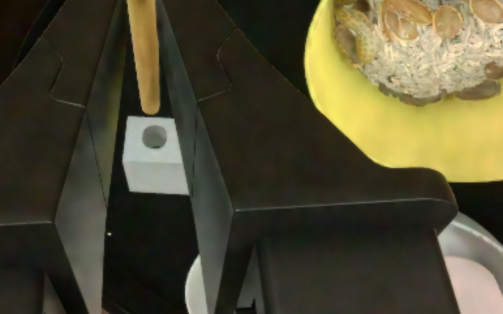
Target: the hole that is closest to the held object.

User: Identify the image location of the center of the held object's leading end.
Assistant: (150, 106)
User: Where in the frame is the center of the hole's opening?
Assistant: (154, 136)
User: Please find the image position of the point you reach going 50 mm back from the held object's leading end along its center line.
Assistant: (147, 64)
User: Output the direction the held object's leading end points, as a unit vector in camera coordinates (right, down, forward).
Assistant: [-0.03, 0.36, 0.93]
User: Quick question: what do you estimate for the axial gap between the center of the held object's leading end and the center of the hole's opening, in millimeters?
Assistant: 23.3 mm
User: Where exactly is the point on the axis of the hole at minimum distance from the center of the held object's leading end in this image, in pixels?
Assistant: (151, 112)
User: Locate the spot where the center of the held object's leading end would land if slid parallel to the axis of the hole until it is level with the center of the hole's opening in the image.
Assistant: (154, 131)
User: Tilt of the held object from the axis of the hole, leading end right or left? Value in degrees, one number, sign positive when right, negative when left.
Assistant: -1
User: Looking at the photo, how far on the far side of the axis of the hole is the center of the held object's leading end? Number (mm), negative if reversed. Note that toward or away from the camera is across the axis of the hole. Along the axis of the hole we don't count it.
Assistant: 2.5
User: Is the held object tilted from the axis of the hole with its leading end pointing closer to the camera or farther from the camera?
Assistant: Farther
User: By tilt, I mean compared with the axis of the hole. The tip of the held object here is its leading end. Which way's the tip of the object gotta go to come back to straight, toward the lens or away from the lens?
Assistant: Toward
